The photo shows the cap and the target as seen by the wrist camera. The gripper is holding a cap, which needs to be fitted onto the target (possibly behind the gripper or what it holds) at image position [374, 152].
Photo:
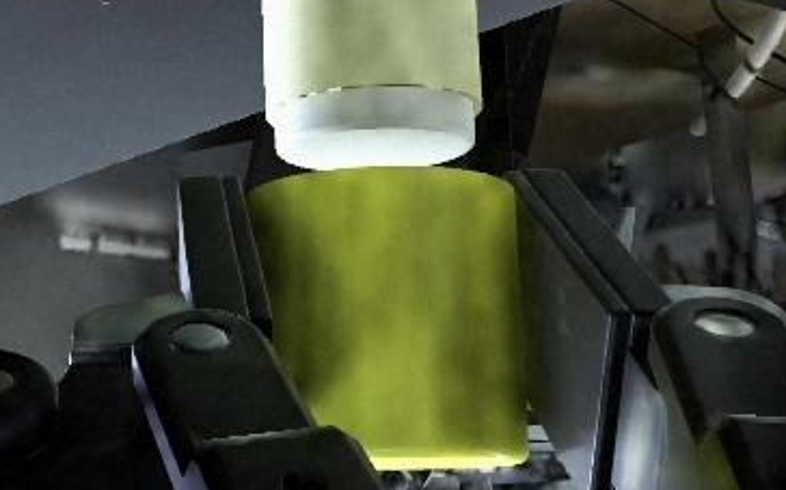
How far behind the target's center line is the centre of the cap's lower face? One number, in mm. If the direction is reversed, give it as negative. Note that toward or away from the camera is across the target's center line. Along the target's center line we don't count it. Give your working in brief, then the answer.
Leading end at (376, 197), target at (374, 152)
Gap along the axis ≈ 9.4 mm
Pushed straight on, it lands at (373, 117)
Its miss has a component of 35.0 px toward the viewer
Scale that way ≈ 2.04 px/mm
Offset = 35.0 / 2.04 = 17.2 mm
Answer: -17.2

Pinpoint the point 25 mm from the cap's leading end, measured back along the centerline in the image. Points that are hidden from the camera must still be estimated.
(385, 420)

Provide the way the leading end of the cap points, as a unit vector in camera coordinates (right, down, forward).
[0.00, -0.97, 0.24]

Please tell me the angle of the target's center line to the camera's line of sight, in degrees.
76 deg

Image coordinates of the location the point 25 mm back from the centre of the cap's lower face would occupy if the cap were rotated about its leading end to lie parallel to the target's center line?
(386, 420)
